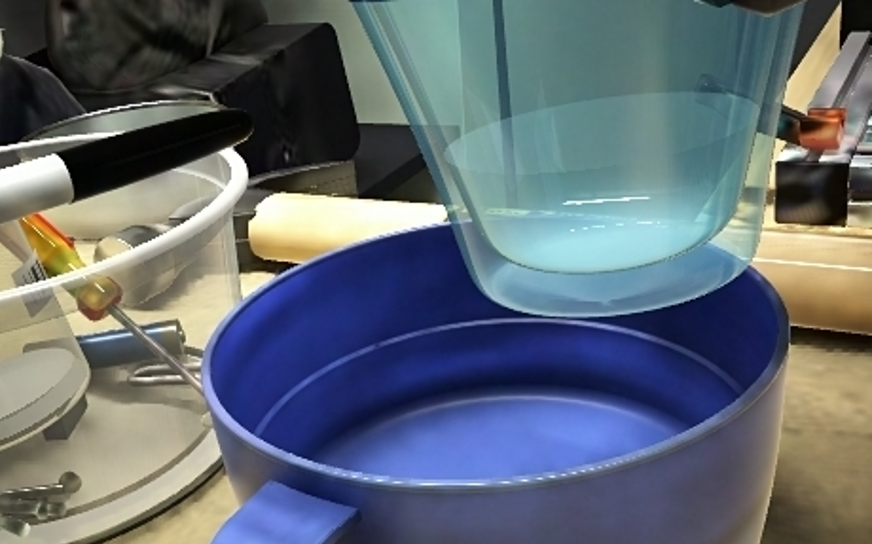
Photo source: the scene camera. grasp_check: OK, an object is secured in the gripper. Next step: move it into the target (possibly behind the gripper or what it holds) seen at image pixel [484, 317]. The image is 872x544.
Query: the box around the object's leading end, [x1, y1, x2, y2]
[478, 224, 754, 322]

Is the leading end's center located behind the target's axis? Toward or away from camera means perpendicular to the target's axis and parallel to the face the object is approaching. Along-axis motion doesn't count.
yes

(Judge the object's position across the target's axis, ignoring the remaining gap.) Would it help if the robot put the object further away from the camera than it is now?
No

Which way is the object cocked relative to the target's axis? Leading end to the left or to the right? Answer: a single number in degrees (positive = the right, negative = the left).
+4

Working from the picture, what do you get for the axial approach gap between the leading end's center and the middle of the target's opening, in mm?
3.8

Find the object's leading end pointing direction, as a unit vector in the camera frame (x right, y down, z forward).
[0.18, 0.92, 0.34]

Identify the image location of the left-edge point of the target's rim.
[217, 335]

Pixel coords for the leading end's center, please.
[611, 268]

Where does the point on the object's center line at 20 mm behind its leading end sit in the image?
[600, 167]

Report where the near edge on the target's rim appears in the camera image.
[474, 478]

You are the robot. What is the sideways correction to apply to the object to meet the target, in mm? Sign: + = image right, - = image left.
-24.3 mm

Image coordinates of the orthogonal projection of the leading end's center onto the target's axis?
[482, 299]

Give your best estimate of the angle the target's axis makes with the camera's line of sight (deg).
64

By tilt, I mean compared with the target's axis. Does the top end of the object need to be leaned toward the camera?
Yes

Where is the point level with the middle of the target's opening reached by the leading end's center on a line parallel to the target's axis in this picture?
[612, 286]

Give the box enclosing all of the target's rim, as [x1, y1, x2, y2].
[213, 217, 779, 477]

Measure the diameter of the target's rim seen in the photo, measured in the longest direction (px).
569

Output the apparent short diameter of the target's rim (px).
258

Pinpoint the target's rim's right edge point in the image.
[773, 298]
